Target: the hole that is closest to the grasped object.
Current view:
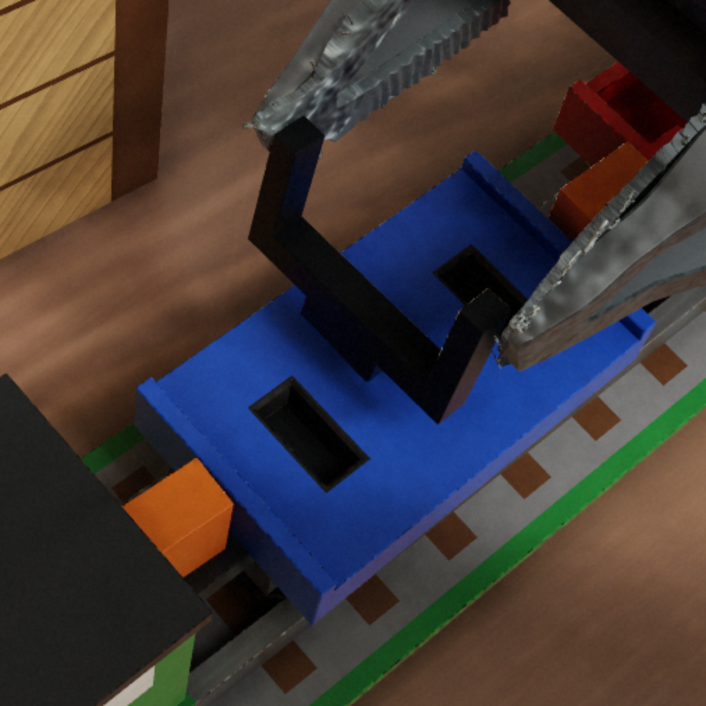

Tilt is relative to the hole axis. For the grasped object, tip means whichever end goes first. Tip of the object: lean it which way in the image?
Right

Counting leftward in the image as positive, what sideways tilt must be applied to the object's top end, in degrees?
3°

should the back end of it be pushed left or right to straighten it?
left

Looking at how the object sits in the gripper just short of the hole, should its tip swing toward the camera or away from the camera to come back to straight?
Its tip should swing 3° away from the camera.

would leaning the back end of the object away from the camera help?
no

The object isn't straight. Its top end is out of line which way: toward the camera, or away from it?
away

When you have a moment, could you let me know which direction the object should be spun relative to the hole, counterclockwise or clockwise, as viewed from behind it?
Clockwise

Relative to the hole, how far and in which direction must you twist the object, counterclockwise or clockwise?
Twist it 2° clockwise.

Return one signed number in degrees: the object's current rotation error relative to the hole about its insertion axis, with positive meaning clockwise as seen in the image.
-2

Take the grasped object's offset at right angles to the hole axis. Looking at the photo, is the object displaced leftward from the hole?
No

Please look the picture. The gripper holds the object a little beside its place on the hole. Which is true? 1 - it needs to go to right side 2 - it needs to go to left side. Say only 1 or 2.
2

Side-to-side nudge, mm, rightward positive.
-3 mm

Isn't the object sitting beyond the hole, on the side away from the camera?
Yes

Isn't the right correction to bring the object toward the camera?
Yes
